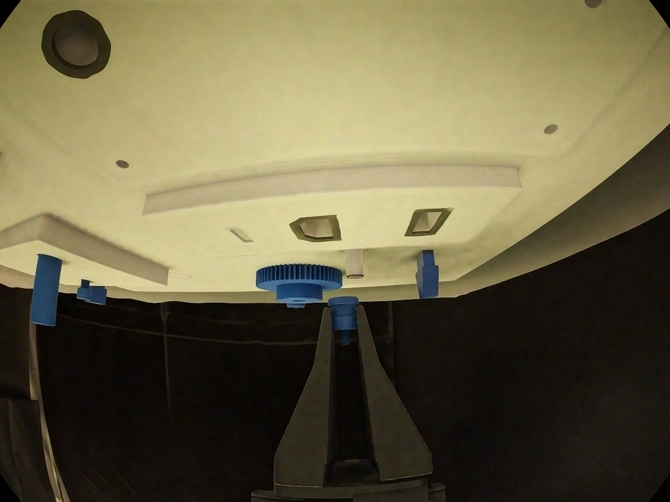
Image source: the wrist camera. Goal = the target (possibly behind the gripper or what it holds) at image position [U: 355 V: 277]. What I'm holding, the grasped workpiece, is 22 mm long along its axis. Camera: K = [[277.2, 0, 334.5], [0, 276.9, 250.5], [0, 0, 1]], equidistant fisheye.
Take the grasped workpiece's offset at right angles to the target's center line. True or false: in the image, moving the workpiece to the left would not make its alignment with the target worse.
False

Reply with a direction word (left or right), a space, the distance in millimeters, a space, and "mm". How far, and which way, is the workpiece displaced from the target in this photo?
left 6.3 mm

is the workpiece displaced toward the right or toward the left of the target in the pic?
toward the left
